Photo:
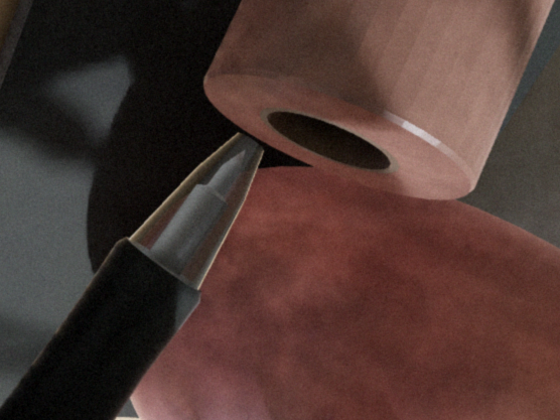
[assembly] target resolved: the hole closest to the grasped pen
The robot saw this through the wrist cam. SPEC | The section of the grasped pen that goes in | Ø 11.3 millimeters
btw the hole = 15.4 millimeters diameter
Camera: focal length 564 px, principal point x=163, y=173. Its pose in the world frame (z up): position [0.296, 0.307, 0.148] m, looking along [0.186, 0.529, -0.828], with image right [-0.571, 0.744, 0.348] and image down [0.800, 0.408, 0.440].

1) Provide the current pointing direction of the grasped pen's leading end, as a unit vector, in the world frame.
[-0.97, 0.13, -0.20]
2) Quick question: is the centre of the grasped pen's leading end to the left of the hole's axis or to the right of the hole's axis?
left
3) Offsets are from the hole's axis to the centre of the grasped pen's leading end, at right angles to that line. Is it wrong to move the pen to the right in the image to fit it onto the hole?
No
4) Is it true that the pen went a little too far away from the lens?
No
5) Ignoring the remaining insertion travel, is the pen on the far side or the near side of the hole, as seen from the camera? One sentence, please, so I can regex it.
It is on the near side.
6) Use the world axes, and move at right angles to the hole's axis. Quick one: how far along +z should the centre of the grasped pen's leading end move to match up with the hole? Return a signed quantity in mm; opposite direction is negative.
1
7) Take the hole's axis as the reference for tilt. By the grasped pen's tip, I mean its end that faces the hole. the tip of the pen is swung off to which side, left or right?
right
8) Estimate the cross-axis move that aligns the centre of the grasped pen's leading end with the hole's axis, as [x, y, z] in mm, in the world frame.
[-0.4, 9.5, 1.3]
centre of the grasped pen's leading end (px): x=250, y=141
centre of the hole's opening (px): x=326, y=141
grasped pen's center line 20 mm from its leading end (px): x=147, y=286
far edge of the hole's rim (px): x=317, y=153
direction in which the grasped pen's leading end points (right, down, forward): [0.58, -0.81, 0.05]
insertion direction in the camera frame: [0.43, -0.90, 0.09]
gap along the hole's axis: 5 mm
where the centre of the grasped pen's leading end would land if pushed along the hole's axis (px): x=268, y=103
